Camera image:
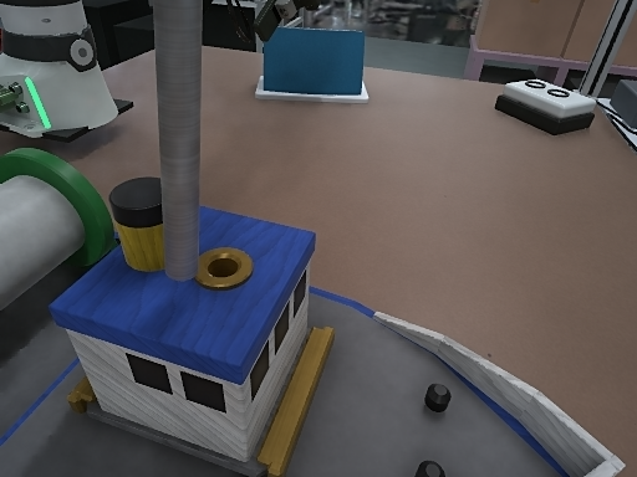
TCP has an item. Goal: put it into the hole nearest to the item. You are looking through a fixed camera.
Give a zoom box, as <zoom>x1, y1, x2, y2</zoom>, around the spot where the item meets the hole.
<zoom>70, 150, 250, 330</zoom>
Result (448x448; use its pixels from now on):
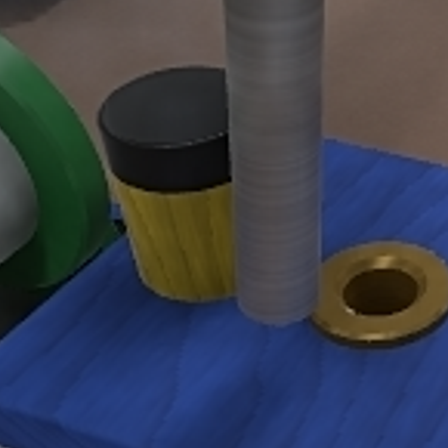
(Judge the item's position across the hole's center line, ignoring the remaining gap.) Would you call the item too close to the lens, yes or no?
Yes
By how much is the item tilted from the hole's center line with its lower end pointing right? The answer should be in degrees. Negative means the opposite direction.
-6.9
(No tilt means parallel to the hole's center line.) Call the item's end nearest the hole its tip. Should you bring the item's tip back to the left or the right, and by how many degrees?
The right, 6.9°
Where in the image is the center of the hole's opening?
x=380, y=285
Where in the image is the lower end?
x=279, y=311
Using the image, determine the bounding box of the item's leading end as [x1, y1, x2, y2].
[240, 287, 317, 336]
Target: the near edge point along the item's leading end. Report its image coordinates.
x=281, y=336
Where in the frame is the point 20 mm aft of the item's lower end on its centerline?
x=276, y=145
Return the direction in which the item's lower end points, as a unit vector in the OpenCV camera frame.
[-0.17, 0.80, 0.57]
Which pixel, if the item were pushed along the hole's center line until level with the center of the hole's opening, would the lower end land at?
x=287, y=353
